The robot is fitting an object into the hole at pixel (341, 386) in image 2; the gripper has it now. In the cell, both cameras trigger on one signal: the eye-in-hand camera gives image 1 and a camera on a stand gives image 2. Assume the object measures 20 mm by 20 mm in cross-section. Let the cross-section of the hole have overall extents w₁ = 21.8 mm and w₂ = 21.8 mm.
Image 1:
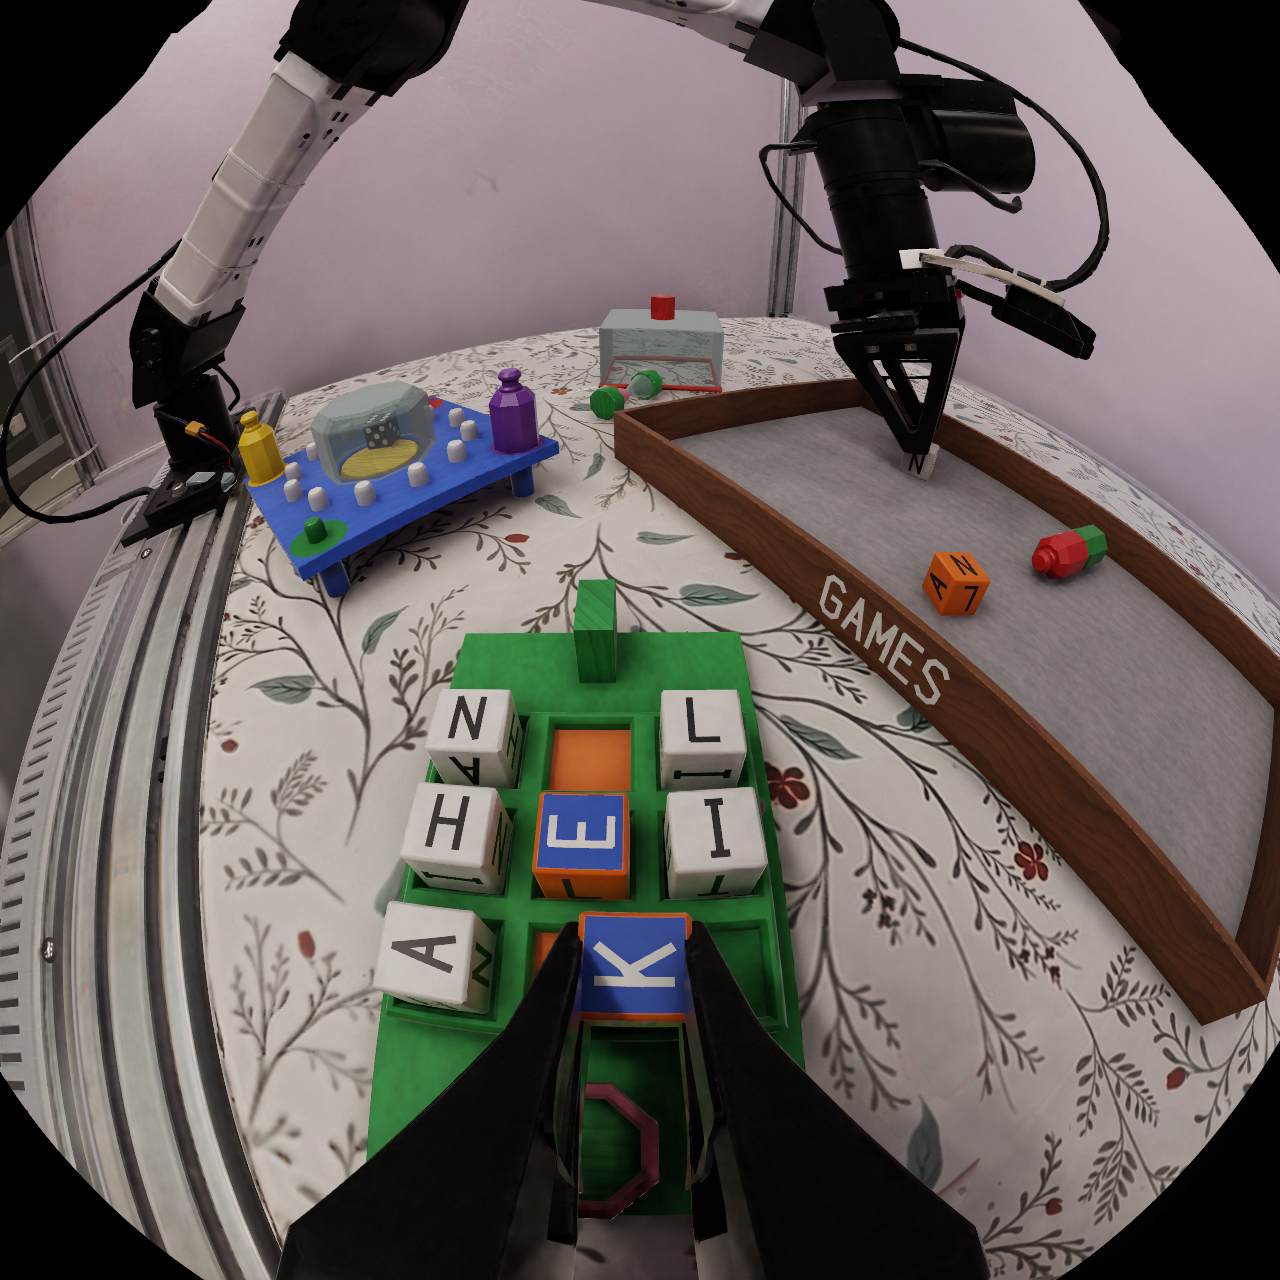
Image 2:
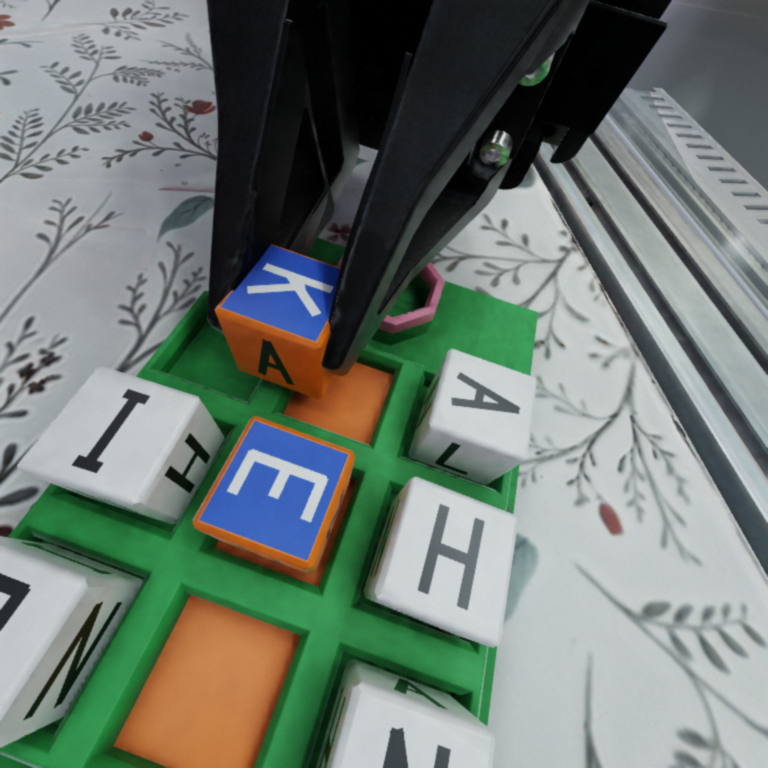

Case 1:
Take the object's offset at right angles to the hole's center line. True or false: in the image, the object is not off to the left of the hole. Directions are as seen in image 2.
False
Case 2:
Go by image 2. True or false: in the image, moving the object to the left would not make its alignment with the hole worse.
False
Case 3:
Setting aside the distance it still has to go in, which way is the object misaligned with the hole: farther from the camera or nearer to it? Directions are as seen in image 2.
Farther
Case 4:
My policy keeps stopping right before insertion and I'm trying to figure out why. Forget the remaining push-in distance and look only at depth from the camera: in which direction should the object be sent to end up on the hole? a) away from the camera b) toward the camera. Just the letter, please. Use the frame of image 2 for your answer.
b
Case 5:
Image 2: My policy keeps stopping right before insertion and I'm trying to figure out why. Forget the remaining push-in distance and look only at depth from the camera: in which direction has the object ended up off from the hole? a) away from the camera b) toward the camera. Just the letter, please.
a
